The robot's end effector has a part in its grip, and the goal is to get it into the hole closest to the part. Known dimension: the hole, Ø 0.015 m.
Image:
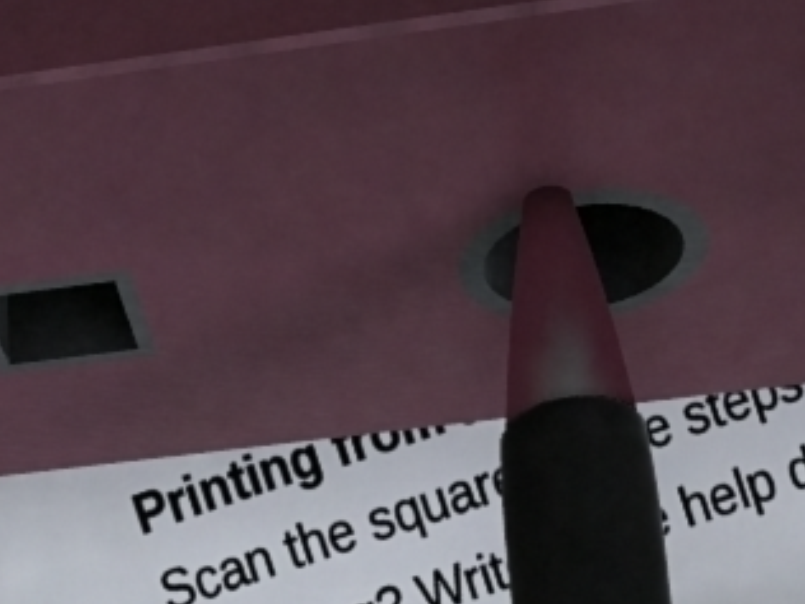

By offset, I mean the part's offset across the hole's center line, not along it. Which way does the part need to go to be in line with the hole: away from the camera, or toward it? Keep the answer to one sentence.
It needs to go away from the camera.
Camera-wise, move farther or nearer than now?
Farther
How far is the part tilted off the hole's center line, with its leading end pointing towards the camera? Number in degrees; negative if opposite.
1
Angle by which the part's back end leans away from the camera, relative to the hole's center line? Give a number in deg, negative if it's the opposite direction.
1
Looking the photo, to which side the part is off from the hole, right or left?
Left
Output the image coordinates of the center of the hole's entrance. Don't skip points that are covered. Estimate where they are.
(583, 259)
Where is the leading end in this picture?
(547, 198)
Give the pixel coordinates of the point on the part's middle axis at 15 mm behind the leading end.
(566, 385)
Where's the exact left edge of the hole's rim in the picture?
(483, 273)
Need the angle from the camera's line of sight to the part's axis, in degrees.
59
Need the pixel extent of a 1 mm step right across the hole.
13.5
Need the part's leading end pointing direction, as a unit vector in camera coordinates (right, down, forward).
[-0.04, -0.95, 0.30]
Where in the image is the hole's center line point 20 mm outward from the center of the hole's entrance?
(608, 497)
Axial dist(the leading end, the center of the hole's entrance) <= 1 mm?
yes
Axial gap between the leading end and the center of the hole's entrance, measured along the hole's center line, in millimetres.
0.6 mm
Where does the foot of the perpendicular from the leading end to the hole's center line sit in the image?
(583, 266)
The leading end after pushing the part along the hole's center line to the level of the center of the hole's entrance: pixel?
(546, 190)
